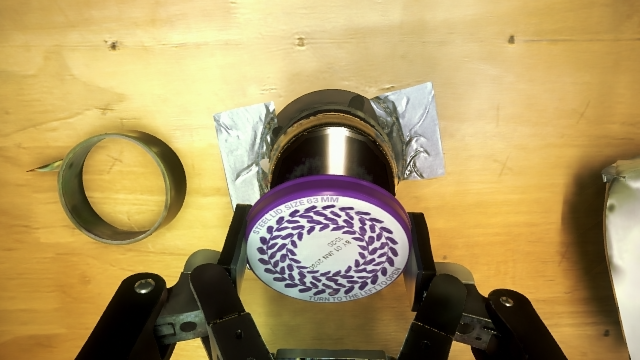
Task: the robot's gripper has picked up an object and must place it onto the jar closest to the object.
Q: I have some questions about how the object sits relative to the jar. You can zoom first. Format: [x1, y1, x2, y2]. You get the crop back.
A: [190, 40, 510, 360]
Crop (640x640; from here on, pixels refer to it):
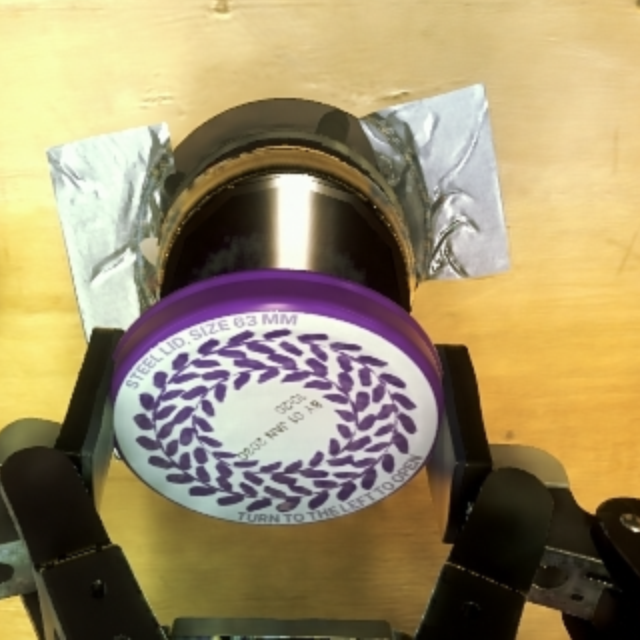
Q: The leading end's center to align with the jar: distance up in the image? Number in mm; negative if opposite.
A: 12.2
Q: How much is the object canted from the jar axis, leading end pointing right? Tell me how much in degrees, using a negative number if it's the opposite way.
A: -1
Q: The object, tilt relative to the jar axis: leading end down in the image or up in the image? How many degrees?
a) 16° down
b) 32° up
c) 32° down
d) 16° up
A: b
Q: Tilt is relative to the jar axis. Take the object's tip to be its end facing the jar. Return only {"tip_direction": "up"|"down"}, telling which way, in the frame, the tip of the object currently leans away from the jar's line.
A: {"tip_direction": "up"}
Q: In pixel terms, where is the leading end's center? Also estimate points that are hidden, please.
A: (275, 393)
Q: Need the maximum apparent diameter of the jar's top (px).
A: 251 px
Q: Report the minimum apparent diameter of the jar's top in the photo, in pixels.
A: 242 px
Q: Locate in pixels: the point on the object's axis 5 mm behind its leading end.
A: (275, 412)
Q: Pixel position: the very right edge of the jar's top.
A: (411, 301)
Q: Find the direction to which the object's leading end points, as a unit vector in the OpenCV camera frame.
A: [0.01, -0.65, 0.76]
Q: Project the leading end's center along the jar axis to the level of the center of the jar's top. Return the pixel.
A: (276, 351)
